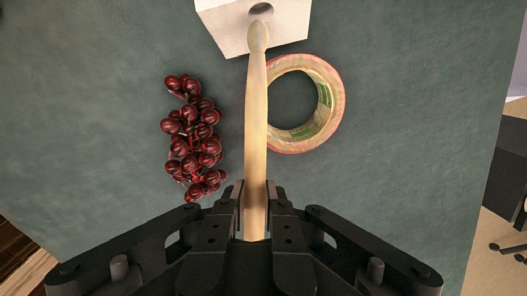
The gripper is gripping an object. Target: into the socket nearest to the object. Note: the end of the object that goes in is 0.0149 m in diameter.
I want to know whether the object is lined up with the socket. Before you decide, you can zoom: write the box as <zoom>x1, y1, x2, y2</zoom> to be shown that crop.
<zoom>190, 0, 330, 140</zoom>
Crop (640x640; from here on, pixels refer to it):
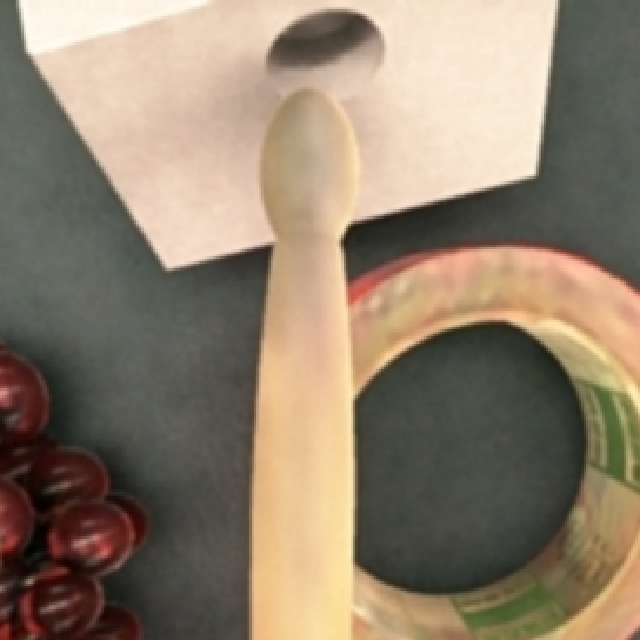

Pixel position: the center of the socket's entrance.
(325, 60)

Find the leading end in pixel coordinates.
(310, 90)

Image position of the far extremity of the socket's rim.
(332, 103)

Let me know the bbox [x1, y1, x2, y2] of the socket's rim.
[265, 9, 384, 105]

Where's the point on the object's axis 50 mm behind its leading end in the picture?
(304, 438)

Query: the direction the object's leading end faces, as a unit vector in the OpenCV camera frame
[0.02, -0.99, -0.17]

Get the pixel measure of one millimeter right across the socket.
6.8

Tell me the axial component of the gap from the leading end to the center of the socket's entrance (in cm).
0.46 cm

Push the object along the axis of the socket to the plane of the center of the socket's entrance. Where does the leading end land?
(305, 61)

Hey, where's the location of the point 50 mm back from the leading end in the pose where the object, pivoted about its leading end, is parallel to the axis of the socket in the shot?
(370, 412)

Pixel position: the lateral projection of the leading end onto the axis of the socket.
(330, 89)

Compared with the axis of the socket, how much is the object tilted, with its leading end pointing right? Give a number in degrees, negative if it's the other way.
13

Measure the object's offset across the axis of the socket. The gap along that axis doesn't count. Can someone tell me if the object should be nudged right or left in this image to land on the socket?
It should be nudged right.

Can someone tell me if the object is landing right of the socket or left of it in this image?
It's landing left of it.

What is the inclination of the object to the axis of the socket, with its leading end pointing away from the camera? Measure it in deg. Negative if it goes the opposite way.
-14
